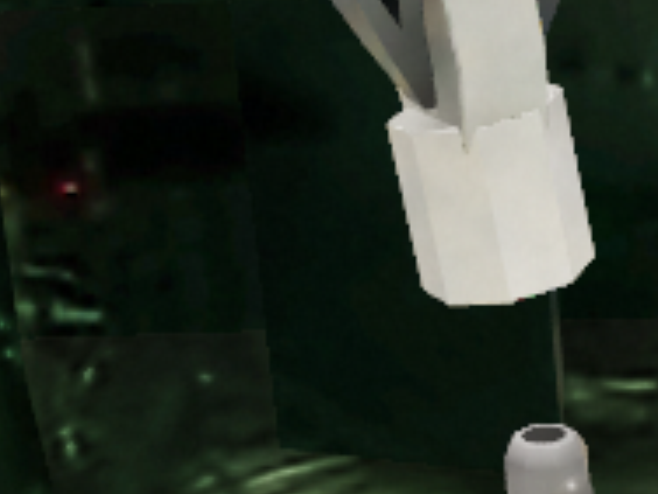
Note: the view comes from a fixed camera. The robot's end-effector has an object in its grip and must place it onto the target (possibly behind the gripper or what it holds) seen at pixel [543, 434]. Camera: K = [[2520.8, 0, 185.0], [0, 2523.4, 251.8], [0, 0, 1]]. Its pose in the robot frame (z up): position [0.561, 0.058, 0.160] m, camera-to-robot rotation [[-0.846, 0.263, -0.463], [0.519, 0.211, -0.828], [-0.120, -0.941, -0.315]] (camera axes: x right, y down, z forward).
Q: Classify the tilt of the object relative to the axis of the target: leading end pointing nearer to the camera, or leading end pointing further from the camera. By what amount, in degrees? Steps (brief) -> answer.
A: If it were straight, the object would be seen about 70° from end-on
It's seen about 71° from end-on
Its tail end leans 71 - 70 = 1° further from the camera, so its leading end points nearer to the camera
=> nearer, 1°
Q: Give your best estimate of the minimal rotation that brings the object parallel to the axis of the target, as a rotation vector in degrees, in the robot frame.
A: [-5, -5, 0]
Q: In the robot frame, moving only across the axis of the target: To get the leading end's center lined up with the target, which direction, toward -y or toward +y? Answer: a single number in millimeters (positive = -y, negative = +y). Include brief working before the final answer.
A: Move to the right ≈ 2.2 mm, along [-0.80, 0.60, 0.00]
Move further from the camera ≈ -0.3 mm, along [-0.60, -0.80, 0.00]
y: 2.2 × 0.6 + -0.3 × -0.8 = 1.6 mm
=> -1.6
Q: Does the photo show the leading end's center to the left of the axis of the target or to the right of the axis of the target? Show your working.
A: Leading end at (508, 275), target at (543, 434)
Gap along the axis ≈ 17.3 mm
Pushed straight on, it lands at (522, 435)
Its miss has a component of 21.5 px to the left
Scale that way ≈ 9.91 px/mm
Offset = 21.5 / 9.91 = 2.2 mm
=> left
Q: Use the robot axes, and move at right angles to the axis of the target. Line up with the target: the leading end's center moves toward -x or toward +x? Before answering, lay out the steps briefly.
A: Move to the right ≈ 2.2 mm, along [-0.80, 0.60, 0.00]
Move further from the camera ≈ -0.3 mm, along [-0.60, -0.80, 0.00]
x: 2.2 × -0.8 + -0.3 × -0.6 = -1.6 mm
=> -x
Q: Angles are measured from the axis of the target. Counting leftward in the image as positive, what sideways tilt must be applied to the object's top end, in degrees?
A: -6°
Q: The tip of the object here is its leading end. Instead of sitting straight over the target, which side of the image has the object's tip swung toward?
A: Right
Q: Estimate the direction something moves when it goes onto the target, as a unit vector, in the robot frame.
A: [0.00, 0.00, -1.00]
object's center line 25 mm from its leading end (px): (459, 35)
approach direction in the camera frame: [0.12, 0.94, 0.32]
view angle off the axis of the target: 67°
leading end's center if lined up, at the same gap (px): (530, 274)
